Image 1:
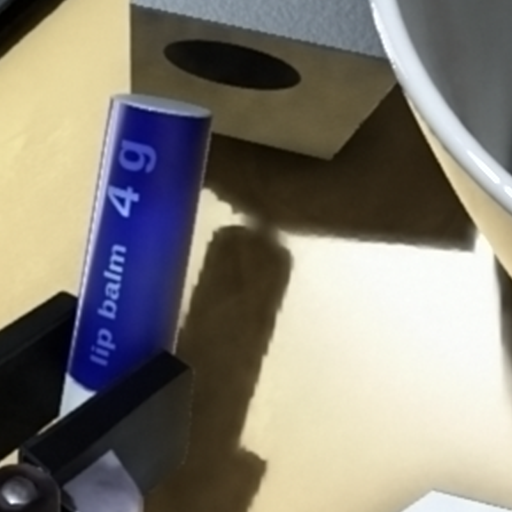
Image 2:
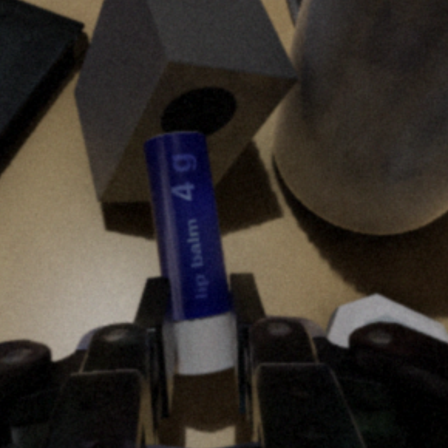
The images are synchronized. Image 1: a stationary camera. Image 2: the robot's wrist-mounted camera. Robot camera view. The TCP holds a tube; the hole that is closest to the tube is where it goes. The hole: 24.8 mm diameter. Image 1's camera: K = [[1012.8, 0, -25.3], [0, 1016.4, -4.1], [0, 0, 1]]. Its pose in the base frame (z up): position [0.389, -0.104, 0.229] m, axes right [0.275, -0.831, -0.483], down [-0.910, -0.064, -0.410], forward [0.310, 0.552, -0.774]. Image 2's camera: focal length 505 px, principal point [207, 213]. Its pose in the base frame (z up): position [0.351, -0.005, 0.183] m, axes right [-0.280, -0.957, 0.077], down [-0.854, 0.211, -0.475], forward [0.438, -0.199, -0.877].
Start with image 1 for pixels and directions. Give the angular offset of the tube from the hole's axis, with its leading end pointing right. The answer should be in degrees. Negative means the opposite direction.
-3.0
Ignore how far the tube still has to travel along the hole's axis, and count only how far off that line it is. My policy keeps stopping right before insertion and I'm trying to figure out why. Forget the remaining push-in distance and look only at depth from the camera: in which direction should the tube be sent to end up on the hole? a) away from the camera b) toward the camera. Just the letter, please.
b
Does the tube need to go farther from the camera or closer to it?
Closer to the camera, by 1.8 mm.
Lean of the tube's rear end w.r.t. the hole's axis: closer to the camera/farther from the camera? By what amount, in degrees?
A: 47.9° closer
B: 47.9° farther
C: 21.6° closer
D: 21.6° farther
D
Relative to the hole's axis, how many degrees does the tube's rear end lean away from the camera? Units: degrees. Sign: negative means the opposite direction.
+21.6
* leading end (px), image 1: [162, 102]
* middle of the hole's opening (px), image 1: [230, 66]
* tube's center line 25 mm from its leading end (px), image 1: [140, 235]
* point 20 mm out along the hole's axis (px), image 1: [208, 171]
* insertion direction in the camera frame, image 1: [0.28, -0.91, 0.31]
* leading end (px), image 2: [174, 140]
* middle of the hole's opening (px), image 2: [199, 115]
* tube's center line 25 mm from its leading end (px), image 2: [186, 222]
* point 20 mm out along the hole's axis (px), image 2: [217, 166]
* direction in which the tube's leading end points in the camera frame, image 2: [-0.15, -0.98, 0.11]
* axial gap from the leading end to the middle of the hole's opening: 9.3 mm
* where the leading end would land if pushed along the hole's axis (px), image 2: [166, 116]
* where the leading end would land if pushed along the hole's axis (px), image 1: [173, 56]
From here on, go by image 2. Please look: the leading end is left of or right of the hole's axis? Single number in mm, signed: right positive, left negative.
-9.7
